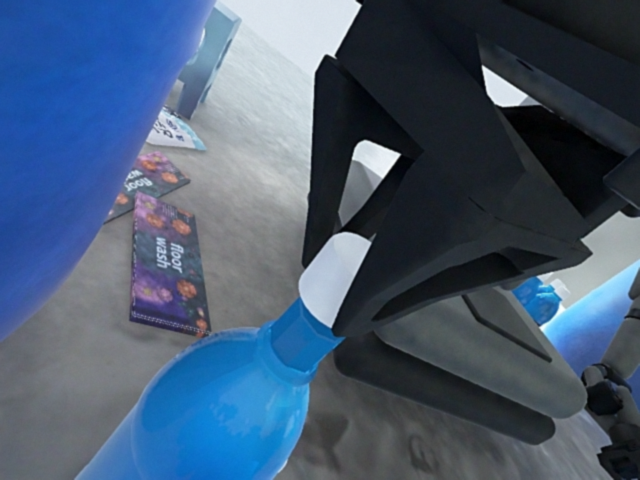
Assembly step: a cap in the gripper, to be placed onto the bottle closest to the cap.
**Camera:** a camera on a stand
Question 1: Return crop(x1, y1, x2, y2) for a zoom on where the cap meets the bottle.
crop(280, 250, 400, 370)
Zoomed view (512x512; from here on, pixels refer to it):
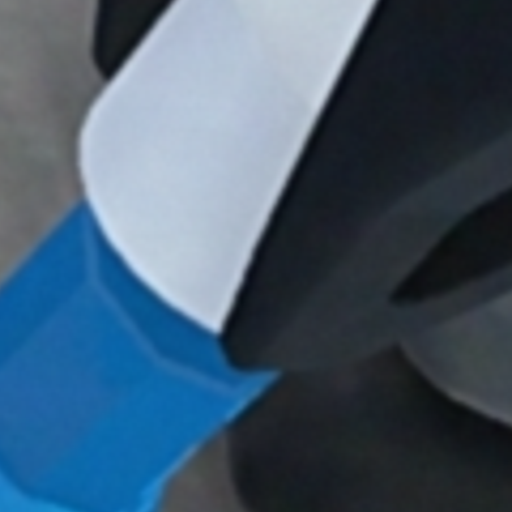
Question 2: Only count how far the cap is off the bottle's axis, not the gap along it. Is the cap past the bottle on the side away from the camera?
Yes
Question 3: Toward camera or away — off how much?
3.1 mm away from the camera.
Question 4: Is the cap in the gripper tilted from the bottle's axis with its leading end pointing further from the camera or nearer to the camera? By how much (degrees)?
7° further
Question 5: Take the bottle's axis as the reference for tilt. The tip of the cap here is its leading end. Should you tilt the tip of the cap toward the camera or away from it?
toward
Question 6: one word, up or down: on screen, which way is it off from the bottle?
up
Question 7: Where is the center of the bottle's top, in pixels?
[185, 284]
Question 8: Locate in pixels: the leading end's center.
[220, 206]
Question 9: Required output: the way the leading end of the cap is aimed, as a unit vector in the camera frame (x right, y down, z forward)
[-0.52, 0.68, 0.51]
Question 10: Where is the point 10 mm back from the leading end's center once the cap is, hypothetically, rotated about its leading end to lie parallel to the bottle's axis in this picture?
[286, 139]
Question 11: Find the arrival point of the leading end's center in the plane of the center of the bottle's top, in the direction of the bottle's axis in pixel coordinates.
[176, 249]
